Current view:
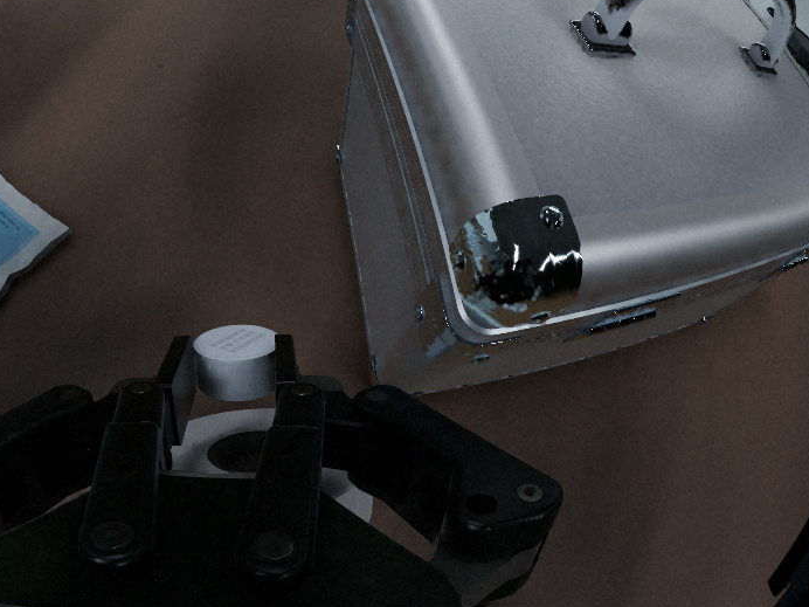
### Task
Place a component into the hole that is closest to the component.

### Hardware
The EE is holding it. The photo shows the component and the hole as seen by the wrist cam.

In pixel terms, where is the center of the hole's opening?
[256, 451]
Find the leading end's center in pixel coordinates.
[239, 379]
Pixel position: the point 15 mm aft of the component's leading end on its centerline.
[237, 341]
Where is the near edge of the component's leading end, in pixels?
[240, 401]
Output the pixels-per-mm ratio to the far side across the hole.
1.2
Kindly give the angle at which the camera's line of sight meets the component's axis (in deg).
62 deg
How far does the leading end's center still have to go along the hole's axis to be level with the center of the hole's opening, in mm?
29.5 mm
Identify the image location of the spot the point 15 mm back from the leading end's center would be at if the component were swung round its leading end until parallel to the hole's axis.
[237, 339]
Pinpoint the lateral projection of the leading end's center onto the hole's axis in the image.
[251, 378]
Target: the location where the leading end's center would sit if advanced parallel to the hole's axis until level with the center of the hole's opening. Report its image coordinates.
[244, 452]
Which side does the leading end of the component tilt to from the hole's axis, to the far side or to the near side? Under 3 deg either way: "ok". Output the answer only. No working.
far side
